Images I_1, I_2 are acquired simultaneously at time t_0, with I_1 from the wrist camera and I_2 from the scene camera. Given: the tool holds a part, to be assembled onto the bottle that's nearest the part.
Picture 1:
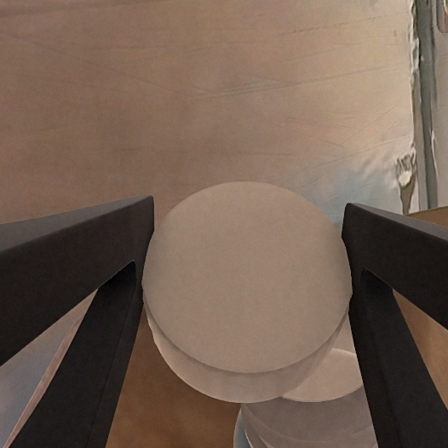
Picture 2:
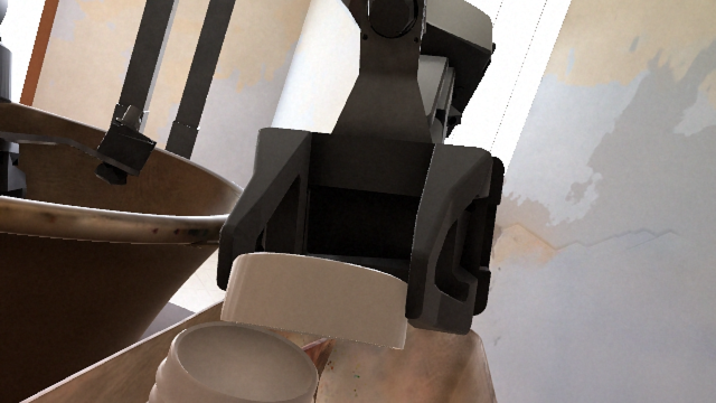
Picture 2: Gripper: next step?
Tilt the part's rear end 7.9° right and 24.7° toward the camera, pivoting on its bottom. Move the part 12.3 mm left and 3.6 mm away from the camera. Then guide it straight on.
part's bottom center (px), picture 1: (245, 293)
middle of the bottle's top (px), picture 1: (311, 329)
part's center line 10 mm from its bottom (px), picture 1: (247, 268)
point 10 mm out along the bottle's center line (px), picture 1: (305, 292)
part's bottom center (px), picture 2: (312, 335)
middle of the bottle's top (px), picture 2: (248, 356)
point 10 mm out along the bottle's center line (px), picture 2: (261, 317)
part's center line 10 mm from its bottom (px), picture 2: (320, 290)
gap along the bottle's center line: 11.2 mm
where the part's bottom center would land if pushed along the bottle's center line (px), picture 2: (297, 380)
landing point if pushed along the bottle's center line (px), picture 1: (254, 333)
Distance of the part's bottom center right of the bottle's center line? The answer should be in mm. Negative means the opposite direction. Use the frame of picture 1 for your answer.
-12.6
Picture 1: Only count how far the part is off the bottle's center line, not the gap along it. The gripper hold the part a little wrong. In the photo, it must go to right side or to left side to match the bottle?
Right side
